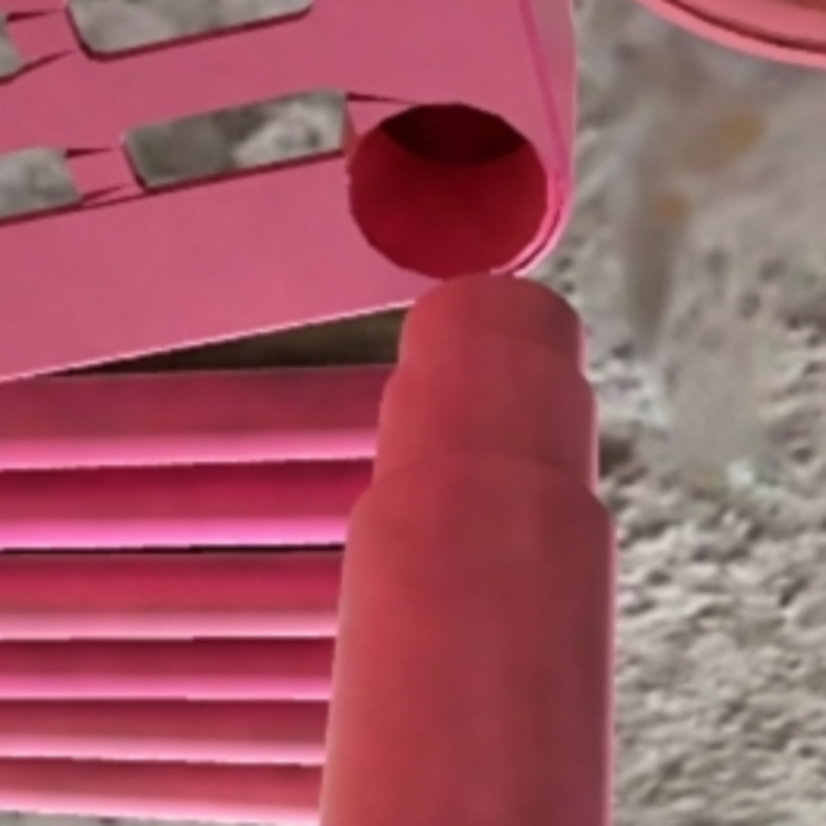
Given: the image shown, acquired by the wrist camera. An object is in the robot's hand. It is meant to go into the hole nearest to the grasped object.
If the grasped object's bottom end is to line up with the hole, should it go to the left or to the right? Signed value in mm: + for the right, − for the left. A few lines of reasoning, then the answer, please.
Leading end at (494,341), hole at (447,192)
Gap along the axis ≈ 28.5 mm
Pushed straight in, it lands at (504,173)
Its miss has a component of 55.2 px to the right
Scale that way ≈ 9.51 px/mm
Offset = 55.2 / 9.51 = 5.8 mm
Answer: -5.8
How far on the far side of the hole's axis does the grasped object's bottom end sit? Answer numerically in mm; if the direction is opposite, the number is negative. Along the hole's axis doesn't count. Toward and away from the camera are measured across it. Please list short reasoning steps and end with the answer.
Leading end at (494,341), hole at (447,192)
Gap along the axis ≈ 28.5 mm
Pushed straight in, it lands at (504,173)
Its miss has a component of 24.0 px nearer to the camera
Scale that way ≈ 8.35 px/mm
Offset = 24.0 / 8.35 = 2.9 mm
Answer: -2.9
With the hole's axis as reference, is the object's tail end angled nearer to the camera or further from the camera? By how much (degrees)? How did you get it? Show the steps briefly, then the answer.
If it were straight, the object would be seen about 37° from end-on
It's seen about 47° from end-on
Its tail end leans 47 - 37 = 10° further from the camera, so its leading end points nearer to the camera
Answer: 10° further
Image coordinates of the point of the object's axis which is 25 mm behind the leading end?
(482,545)
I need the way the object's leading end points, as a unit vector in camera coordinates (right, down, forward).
[0.05, -0.87, 0.49]
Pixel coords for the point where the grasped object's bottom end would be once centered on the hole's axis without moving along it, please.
(432,360)
